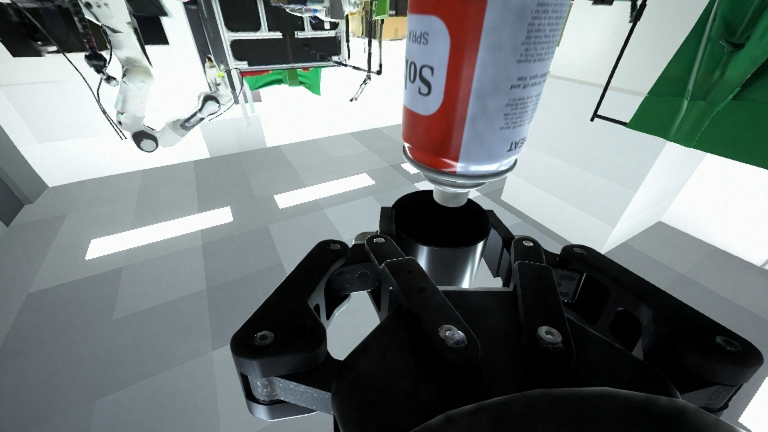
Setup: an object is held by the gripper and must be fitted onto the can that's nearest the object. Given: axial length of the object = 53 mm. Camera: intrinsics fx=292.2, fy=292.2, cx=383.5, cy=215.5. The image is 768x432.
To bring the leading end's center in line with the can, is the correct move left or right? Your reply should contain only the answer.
right
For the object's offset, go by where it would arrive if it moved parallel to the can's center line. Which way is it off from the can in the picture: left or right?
Left
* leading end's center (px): (439, 215)
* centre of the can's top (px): (449, 198)
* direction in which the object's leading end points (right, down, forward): [0.02, -0.81, -0.59]
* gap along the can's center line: 11 mm
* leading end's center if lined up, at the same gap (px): (446, 215)
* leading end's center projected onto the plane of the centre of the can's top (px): (442, 197)
